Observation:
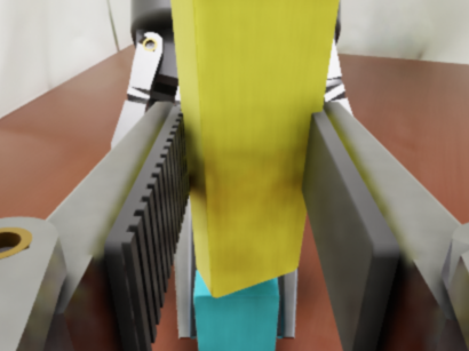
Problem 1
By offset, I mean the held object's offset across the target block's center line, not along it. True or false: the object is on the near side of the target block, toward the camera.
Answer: True
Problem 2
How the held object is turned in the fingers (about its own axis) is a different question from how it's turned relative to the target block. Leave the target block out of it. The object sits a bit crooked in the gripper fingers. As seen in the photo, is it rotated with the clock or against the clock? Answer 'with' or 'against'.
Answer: against
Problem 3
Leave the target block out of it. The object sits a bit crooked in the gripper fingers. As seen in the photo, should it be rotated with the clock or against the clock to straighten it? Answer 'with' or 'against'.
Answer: with
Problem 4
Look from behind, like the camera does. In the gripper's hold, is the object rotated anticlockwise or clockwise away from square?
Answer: It's rotated anticlockwise by 25 degrees.
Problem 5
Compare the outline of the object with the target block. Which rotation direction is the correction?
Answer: Clockwise
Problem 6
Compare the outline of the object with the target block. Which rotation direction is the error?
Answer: Counterclockwise
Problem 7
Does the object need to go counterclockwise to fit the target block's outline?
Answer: No
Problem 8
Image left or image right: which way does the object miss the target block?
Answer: Image right
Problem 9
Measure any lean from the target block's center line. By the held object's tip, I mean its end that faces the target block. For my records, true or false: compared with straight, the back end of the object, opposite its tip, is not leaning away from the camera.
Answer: True
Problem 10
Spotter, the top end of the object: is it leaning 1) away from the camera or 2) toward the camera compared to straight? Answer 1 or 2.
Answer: 2
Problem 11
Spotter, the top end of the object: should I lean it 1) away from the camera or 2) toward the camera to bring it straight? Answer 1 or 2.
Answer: 1
